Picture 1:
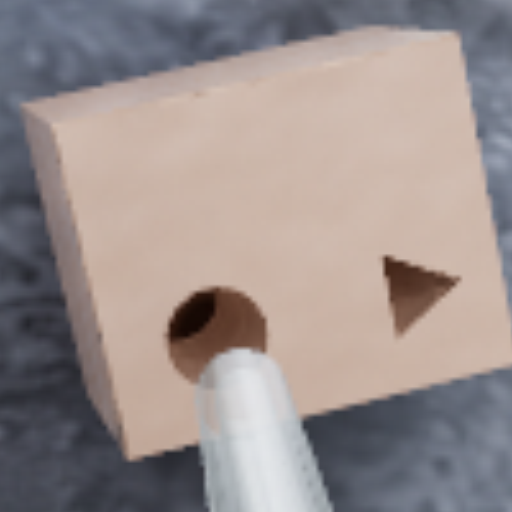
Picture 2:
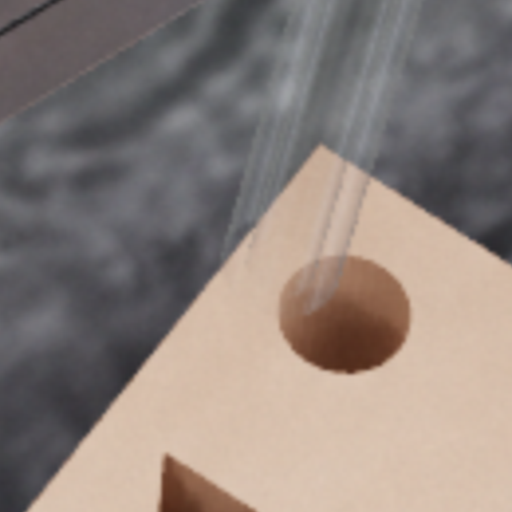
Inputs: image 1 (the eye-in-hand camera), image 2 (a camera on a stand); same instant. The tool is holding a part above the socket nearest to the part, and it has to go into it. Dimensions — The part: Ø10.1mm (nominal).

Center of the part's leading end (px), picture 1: [242, 395]
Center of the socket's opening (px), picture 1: [217, 338]
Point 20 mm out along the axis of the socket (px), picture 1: [250, 369]
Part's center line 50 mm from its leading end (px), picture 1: [267, 504]
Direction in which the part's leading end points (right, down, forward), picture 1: [-0.07, -0.22, 0.97]
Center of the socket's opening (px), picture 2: [344, 314]
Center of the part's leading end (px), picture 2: [280, 267]
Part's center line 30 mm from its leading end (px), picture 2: [338, 66]
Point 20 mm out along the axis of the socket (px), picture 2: [362, 201]
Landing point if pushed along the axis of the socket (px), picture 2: [277, 283]
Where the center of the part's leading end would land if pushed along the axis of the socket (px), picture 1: [237, 390]
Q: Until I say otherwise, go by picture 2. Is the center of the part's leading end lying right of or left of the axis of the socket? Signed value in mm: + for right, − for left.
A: -6
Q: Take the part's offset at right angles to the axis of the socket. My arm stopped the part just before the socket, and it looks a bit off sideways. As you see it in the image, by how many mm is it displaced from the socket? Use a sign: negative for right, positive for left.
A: +6 mm
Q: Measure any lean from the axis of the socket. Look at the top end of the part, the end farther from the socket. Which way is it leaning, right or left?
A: Right
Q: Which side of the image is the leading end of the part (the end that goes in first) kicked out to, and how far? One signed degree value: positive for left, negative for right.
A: 4°
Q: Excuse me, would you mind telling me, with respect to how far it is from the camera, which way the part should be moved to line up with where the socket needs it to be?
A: Nearer the camera
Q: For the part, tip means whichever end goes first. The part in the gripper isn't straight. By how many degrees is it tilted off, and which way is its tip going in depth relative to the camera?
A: 6°, tip toward the camera
